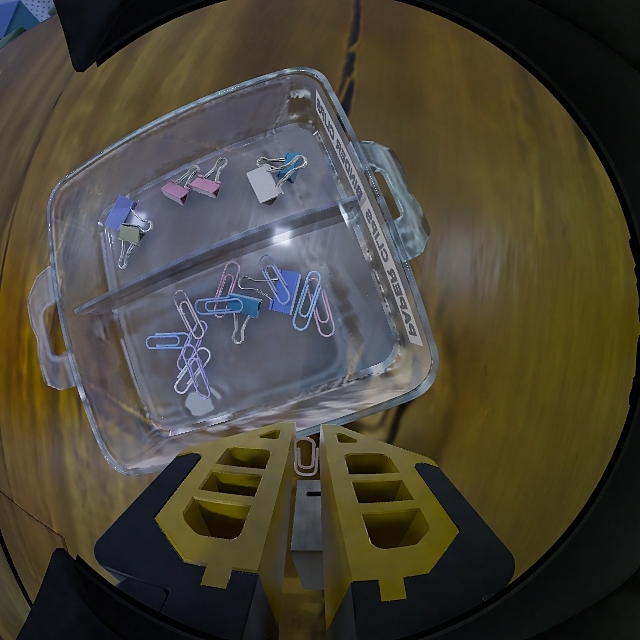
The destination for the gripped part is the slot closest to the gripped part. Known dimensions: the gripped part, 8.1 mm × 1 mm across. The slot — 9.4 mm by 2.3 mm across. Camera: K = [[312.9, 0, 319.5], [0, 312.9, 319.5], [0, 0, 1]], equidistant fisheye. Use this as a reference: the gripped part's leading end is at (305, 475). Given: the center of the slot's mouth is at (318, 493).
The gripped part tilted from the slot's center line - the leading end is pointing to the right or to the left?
Left
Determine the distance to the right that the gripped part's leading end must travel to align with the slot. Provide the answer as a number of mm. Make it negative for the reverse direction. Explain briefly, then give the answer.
Leading end at (305, 475), slot at (318, 493)
Gap along the axis ≈ 2.3 mm
Pushed straight in, it lands at (306, 479)
Its miss has a component of 10.4 px to the left
Scale that way ≈ 2.75 px/mm
Offset = 10.4 / 2.75 = 3.8 mm
Final answer: +3.8
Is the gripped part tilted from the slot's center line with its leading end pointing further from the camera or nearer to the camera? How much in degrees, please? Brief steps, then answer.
Leading end at (305, 475)
20 mm back along its center line: (306, 451)
If it were straight, that would be at (299, 436)
The difference has a component of 13.0 px nearer to the camera
At about 2.05 px/mm, that's 13.0 / 2.05 = 6.3 mm
Its tail end leans asin(6.3 / 20) = 18° that way, so its leading end points further from the camera
Final answer: Further, 18 deg
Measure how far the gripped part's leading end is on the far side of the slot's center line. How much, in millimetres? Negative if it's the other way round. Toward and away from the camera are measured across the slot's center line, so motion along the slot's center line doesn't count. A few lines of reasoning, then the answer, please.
Leading end at (305, 475), slot at (318, 493)
Gap along the axis ≈ 2.3 mm
Pushed straight in, it lands at (306, 479)
Its miss has a component of 16.2 px further from the camera
Scale that way ≈ 2.04 px/mm
Offset = 16.2 / 2.04 = 7.9 mm
Final answer: +7.9
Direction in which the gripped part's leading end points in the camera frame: [-0.04, 0.78, 0.62]
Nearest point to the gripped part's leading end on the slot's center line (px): (318, 490)
